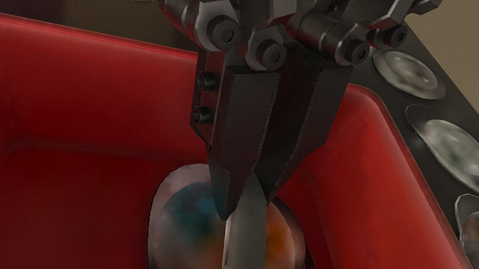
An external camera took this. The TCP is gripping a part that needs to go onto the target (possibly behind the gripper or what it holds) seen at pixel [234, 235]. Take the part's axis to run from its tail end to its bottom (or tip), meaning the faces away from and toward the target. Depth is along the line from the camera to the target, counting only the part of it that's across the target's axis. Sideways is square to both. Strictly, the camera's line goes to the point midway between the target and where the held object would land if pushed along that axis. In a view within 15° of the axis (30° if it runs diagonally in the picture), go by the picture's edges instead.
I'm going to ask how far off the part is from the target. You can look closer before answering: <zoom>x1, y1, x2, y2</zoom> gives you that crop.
<zoom>100, 59, 310, 269</zoom>
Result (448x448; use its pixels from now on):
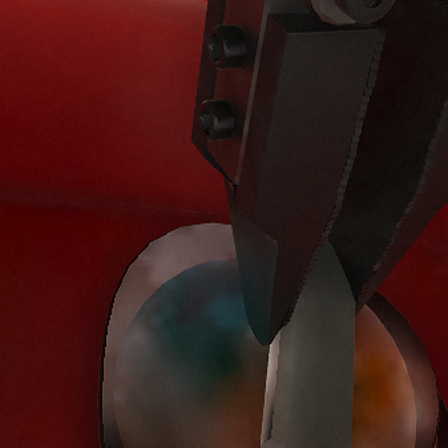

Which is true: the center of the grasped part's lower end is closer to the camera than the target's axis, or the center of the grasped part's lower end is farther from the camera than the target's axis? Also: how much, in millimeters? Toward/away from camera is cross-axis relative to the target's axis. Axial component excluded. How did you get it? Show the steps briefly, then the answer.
Bottom at [302, 354], target at [286, 376]
Gap along the axis ≈ 8.8 mm
Pushed straight on, it lands at [286, 377]
Its miss has a component of 1.2 px closer to the camera
Scale that way ≈ 5.09 px/mm
Offset = 1.2 / 5.09 = 0.2 mm
Final answer: closer, 0.2 mm

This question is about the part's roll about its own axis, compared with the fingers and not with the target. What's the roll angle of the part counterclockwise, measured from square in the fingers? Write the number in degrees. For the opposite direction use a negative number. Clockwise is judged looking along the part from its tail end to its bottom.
-27

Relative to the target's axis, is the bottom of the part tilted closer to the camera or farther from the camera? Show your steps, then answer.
If it were straight, the part would be seen about 33° from end-on
It's seen about 28° from end-on
Its tail end leans 33 - 28 = 5° closer to the camera, so its bottom points farther from the camera
Final answer: farther

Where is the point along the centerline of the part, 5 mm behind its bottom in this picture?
[313, 344]
